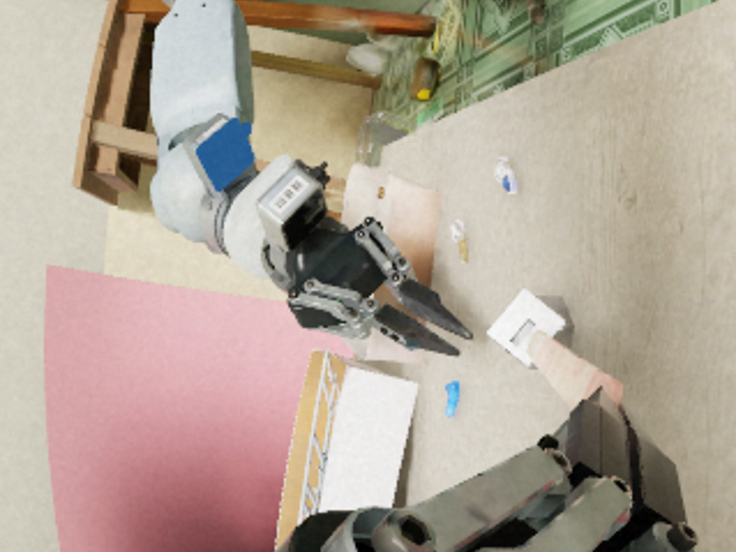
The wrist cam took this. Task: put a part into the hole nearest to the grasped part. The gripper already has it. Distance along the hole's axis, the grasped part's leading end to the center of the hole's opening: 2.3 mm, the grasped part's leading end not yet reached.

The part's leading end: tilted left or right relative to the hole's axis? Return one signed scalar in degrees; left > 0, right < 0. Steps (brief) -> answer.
Leading end at [533, 341]
50 mm back along its center line: [544, 352]
If it were straight, that would be at [534, 329]
The difference has a component of 10.9 px right
At about 2.22 px/mm, that's 10.9 / 2.22 = 4.9 mm
Its rear end leans asin(4.9 / 50) = 6° that way, so its leading end points left
Final answer: 6
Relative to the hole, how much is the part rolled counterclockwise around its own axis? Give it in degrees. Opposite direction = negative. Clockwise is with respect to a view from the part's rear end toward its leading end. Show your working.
Across its leading end, its midline runs from [530, 349] to [537, 333]
Matched to the hole, that would run from [528, 348] to [539, 334]
So it's rolled about 16° counterclockwise
Final answer: 16
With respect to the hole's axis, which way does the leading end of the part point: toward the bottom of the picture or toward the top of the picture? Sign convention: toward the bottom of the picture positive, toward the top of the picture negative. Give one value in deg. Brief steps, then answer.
Leading end at [533, 341]
50 mm back along its center line: [544, 352]
If it were straight, that would be at [534, 329]
The difference has a component of 22.1 px toward the bottom of the picture
At about 2.19 px/mm, that's 22.1 / 2.19 = 10.1 mm
Its rear end leans asin(10.1 / 50) = 12° that way, so its leading end points toward the top of the picture
Final answer: -12
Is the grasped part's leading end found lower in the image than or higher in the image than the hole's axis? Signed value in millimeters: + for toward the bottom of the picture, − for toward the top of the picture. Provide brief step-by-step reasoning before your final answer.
Leading end at [533, 341], hole at [522, 332]
Gap along the axis ≈ 2.3 mm
Pushed straight in, it lands at [533, 341]
Its miss has a component of 9.3 px toward the bottom of the picture
Scale that way ≈ 1.85 px/mm
Offset = 9.3 / 1.85 = 5.0 mm
Final answer: 5.0
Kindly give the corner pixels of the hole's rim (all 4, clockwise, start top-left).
[528, 317], [536, 324], [517, 347], [509, 340]
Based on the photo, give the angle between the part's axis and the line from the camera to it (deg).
8°
